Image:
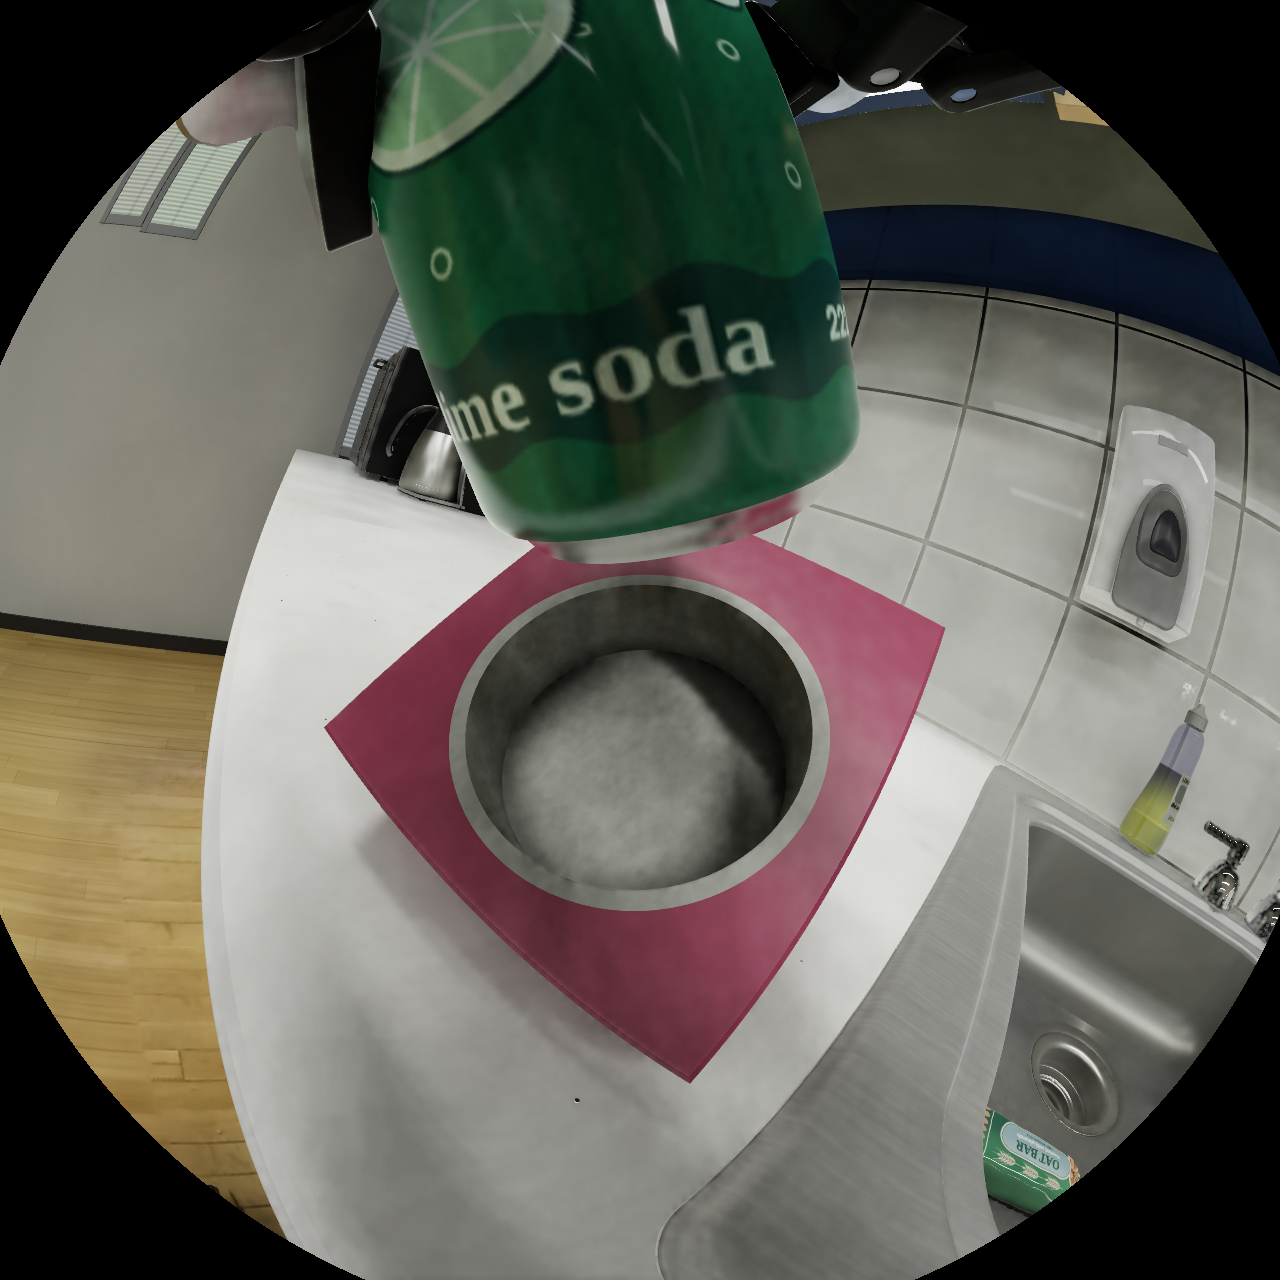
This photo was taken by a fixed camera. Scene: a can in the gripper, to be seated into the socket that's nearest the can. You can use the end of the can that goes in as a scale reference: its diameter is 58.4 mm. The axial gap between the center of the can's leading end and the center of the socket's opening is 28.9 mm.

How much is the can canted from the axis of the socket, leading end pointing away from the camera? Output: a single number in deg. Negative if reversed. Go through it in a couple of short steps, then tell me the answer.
If it were straight, the can would be seen about 57° from end-on
It's seen about 72° from end-on
Its tail end leans 72 - 57 = 15° further from the camera, so its leading end points nearer to the camera
=> -15

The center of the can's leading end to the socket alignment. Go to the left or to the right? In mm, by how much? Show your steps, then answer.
Leading end at (677, 490), socket at (635, 710)
Gap along the axis ≈ 28.9 mm
Pushed straight in, it lands at (678, 612)
Its miss has a component of 46.6 px to the right
Scale that way ≈ 5.39 px/mm
Offset = 46.6 / 5.39 = 8.6 mm
=> Left, 8.6 mm

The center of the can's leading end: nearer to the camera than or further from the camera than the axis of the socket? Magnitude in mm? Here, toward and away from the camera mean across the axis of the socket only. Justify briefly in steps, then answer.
Leading end at (677, 490), socket at (635, 710)
Gap along the axis ≈ 28.9 mm
Pushed straight in, it lands at (678, 612)
Its miss has a component of 95.5 px further from the camera
Scale that way ≈ 4.31 px/mm
Offset = 95.5 / 4.31 = 22.2 mm
=> Further, 22.2 mm

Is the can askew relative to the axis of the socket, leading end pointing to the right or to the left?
Right
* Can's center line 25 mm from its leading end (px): (637, 337)
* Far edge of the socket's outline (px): (634, 585)
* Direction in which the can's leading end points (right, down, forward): [0.26, 0.78, 0.57]
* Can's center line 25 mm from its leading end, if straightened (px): (674, 338)
